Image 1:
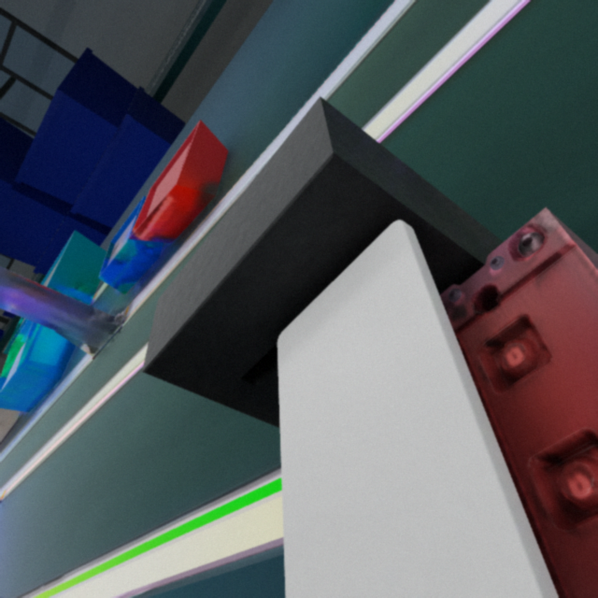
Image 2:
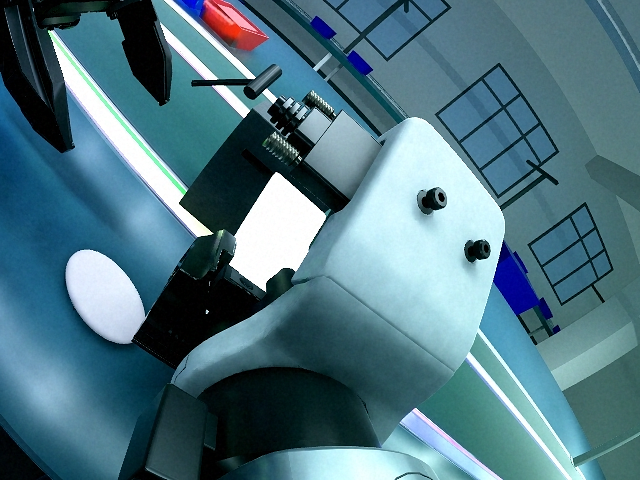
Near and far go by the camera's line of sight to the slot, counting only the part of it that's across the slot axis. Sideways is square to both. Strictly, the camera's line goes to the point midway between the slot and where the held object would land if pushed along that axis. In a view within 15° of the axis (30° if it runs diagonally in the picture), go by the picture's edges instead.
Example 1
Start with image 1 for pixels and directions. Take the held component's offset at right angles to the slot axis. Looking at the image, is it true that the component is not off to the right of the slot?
No
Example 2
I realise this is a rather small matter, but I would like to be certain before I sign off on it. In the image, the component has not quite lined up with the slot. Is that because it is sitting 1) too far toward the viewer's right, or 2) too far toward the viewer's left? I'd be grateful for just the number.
1
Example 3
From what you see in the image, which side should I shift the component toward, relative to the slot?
The left
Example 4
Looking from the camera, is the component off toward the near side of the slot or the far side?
Near side
